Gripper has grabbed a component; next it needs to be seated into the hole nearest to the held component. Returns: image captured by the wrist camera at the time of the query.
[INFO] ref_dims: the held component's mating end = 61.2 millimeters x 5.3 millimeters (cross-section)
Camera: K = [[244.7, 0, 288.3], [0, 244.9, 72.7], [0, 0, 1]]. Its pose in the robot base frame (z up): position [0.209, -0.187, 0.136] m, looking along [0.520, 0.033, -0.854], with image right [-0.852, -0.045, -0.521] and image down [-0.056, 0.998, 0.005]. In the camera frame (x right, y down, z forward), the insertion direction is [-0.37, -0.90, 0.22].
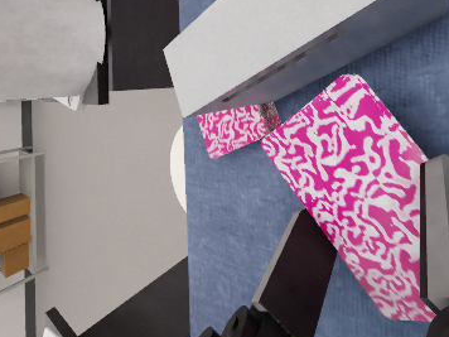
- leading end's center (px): x=297, y=110
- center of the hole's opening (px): x=275, y=71
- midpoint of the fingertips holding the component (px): x=371, y=212
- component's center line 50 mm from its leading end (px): x=383, y=219
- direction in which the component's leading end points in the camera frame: [-0.62, -0.77, 0.14]
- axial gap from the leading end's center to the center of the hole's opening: 16.2 mm
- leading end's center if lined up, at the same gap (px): x=291, y=111
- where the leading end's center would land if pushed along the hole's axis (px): x=282, y=73
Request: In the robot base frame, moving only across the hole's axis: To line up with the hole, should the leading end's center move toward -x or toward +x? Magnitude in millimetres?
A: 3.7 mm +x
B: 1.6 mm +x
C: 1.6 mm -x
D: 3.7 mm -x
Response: C
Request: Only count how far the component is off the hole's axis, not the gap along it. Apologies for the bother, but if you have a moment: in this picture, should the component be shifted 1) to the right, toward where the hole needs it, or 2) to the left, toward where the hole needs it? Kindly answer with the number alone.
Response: 2
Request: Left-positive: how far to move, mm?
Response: 2.3 mm
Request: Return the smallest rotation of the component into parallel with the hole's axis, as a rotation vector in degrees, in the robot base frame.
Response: [10, 6, -12]
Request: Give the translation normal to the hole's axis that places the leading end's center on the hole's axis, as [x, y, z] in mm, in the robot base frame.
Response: [-1.6, -0.9, 7.5]
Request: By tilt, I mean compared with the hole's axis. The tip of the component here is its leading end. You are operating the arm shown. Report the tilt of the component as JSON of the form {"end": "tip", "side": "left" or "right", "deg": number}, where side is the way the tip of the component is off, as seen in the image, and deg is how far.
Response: {"end": "tip", "side": "left", "deg": 16.6}
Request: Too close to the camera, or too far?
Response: Too far.
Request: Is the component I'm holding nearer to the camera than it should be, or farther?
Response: It's farther than it should be.
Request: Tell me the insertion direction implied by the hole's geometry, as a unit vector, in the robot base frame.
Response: [0.48, -0.88, 0.00]
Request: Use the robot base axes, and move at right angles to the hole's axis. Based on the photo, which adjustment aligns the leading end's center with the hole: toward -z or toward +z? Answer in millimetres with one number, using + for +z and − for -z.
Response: +7.5
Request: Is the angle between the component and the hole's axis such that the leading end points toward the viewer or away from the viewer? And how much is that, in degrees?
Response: toward, 3.7 degrees
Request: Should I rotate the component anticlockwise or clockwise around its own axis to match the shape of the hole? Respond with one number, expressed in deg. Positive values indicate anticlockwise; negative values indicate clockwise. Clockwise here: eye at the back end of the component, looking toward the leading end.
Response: -11.0
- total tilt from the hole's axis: 17.0 degrees
